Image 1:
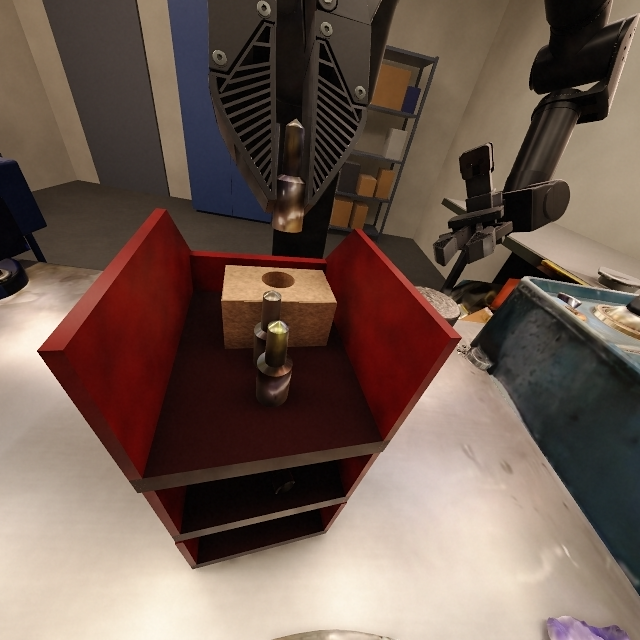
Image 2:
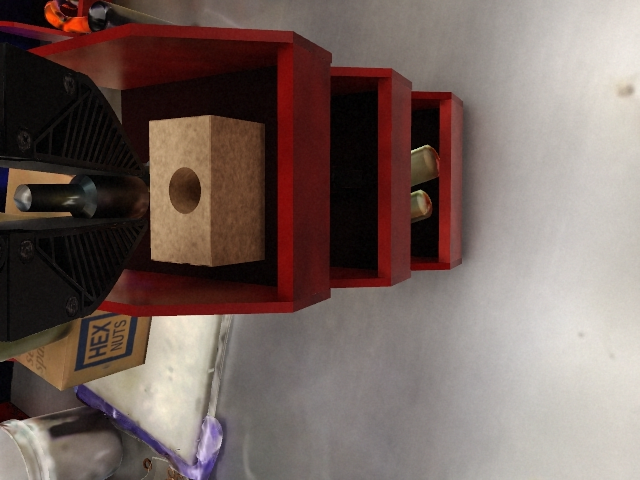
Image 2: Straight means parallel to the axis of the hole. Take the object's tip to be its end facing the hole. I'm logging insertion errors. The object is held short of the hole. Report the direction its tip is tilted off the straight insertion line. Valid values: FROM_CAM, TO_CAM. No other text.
FROM_CAM

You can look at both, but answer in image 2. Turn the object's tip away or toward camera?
toward

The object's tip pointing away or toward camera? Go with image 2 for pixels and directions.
away

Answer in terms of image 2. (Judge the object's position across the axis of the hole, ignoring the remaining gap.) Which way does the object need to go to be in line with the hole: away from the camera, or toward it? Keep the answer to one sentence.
It needs to go away from the camera.

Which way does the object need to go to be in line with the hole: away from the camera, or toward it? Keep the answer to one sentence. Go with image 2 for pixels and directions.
It needs to go away from the camera.

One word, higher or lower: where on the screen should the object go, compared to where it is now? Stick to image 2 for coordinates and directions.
higher
